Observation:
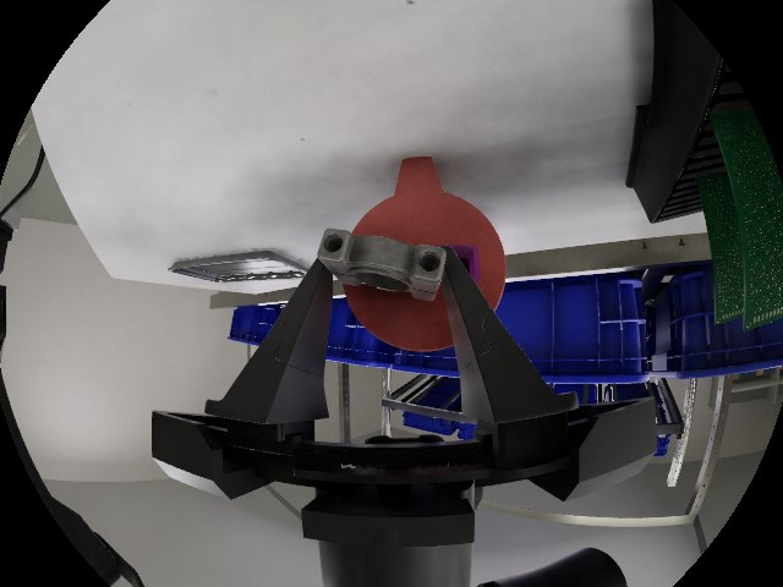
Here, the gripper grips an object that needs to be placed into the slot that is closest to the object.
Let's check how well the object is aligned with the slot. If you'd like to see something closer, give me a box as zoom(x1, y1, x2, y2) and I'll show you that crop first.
zoom(250, 140, 500, 390)
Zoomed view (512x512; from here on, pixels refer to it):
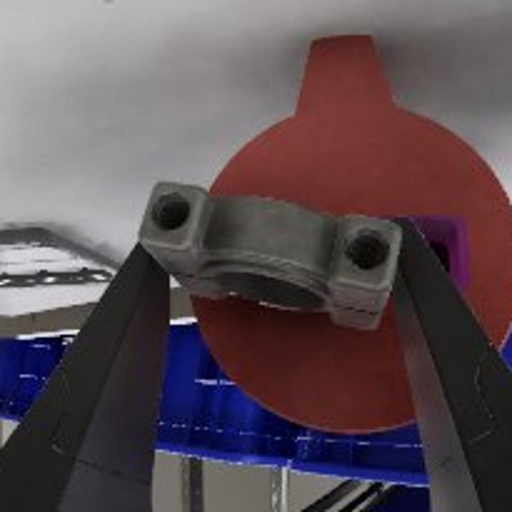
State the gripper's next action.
Tilt the object's rear end 6 degrees left and 6 degrees down in the image, pivoting on its leading end. Turn it 13 degrees counterclockwise, as seen from its rear end. Move the object 16.8 mm right and 7.3 mm up in the image. Then guide it straight in.
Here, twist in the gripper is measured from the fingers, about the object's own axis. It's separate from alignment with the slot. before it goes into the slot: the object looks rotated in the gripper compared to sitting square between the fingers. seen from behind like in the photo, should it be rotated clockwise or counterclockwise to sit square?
counterclockwise
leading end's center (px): (283, 287)
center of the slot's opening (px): (352, 257)
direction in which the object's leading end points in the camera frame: [0.08, 0.22, 0.97]
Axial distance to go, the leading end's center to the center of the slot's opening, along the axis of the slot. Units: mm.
Unclear from nearly end-on: roughly 0 to 15 mm. A side view would help.
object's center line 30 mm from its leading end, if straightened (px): (254, 261)
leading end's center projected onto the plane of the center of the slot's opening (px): (285, 288)
